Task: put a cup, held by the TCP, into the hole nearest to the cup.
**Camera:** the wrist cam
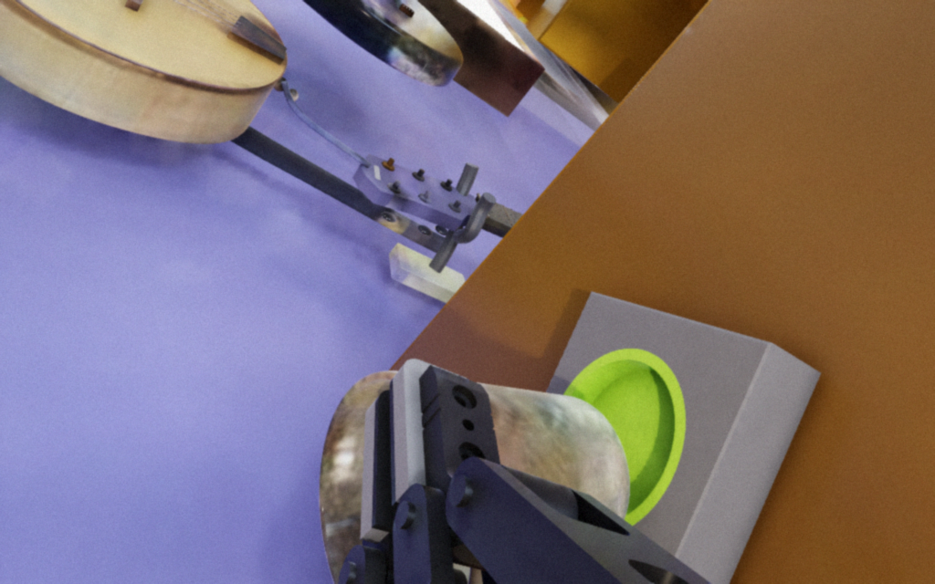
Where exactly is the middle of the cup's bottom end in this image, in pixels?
[571, 473]
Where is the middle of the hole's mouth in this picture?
[608, 438]
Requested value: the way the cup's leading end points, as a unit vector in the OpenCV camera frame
[0.75, 0.01, 0.66]
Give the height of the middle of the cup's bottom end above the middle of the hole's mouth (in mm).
15.4
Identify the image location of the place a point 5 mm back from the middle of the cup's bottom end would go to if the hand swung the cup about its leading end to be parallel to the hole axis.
[561, 470]
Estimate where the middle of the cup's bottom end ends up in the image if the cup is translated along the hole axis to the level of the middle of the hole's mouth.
[602, 484]
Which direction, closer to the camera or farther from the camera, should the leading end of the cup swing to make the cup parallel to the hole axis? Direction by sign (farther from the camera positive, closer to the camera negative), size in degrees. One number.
-10.0
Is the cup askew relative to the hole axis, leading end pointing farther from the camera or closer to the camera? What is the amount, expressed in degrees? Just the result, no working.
10.0° farther
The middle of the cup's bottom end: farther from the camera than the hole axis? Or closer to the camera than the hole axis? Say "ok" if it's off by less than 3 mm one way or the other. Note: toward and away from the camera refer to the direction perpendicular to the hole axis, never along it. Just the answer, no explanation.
closer
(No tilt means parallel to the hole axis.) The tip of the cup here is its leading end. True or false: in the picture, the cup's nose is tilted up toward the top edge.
True
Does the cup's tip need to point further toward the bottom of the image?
Yes
